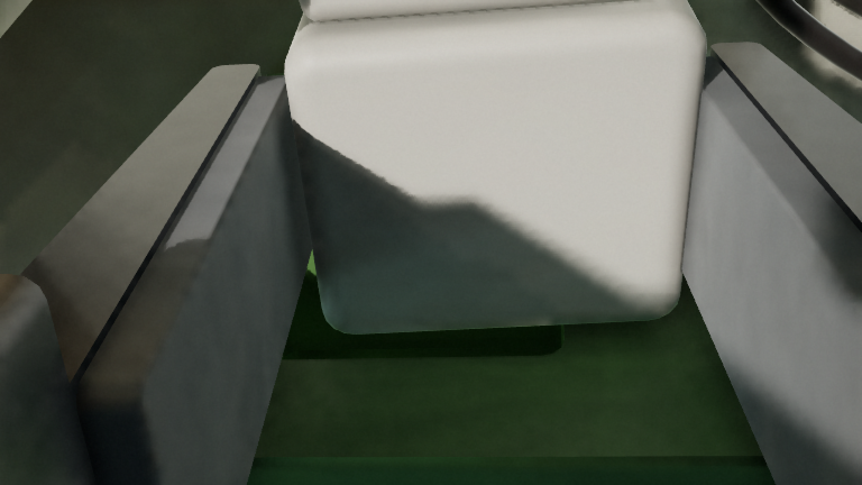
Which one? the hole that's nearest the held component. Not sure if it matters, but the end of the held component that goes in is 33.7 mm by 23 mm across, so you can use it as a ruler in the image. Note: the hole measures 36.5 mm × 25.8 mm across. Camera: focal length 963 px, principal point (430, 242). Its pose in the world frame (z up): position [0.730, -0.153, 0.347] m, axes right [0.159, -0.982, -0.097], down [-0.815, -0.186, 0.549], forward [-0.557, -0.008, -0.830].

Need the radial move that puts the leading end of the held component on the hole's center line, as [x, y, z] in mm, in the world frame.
[-3.0, 11.3, -1.5]
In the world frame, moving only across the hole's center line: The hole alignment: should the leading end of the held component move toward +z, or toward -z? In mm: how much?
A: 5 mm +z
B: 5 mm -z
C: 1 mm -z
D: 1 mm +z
C
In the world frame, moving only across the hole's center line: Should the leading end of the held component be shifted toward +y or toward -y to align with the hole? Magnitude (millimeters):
+y, 11 mm
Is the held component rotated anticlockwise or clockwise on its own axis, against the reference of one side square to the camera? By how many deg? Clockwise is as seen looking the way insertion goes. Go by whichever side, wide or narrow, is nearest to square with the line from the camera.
0 degrees
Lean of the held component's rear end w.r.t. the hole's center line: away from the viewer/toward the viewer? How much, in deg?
Toward, 1 degree
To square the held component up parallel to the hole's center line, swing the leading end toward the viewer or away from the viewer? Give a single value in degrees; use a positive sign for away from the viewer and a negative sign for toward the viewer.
-1
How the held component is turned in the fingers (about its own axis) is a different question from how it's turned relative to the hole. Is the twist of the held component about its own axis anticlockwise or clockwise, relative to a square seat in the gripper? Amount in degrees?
Clockwise, 1 degree
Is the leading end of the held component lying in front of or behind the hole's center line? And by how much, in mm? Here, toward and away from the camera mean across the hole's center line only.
In front, 3 mm
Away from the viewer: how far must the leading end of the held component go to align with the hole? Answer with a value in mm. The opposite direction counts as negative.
+3
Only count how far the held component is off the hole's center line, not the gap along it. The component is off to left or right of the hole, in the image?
Right
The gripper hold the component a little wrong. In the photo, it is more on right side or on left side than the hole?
Right side
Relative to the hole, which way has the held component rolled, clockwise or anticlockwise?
Anticlockwise
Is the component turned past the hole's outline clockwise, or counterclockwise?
counterclockwise
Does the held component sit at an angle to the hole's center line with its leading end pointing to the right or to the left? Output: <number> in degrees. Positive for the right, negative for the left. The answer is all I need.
-1
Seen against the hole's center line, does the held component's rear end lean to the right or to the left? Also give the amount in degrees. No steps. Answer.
Right, 1 degree
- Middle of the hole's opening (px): (390, 280)
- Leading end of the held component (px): (497, 264)
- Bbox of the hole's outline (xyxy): [190, 210, 565, 361]
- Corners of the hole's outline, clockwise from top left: (254, 221), (559, 210), (565, 355), (190, 361)
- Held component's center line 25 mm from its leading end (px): (485, 33)
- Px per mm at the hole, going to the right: 9.3
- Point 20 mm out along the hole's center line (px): (365, 109)
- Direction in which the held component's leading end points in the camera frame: [0.08, 0.83, 0.56]
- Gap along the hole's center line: 3 mm
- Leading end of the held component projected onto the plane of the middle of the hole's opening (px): (498, 285)
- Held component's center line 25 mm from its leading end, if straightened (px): (480, 32)
